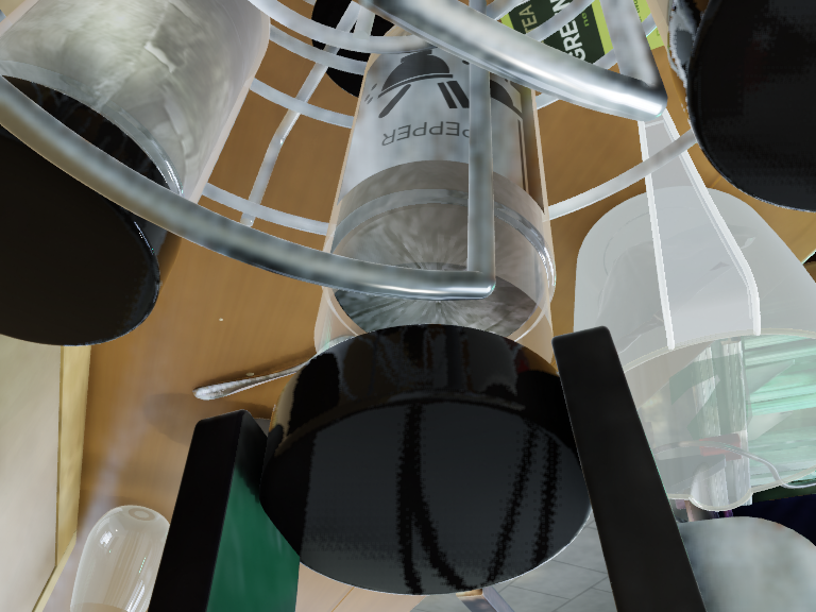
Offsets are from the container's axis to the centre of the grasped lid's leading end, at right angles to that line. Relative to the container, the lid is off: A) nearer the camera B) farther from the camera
A
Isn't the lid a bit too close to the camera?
Yes
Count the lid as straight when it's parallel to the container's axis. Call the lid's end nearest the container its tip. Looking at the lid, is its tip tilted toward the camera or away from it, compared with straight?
away
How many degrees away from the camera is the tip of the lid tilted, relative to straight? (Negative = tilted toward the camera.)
7°
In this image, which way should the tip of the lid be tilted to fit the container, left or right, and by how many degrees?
Right, 5 degrees
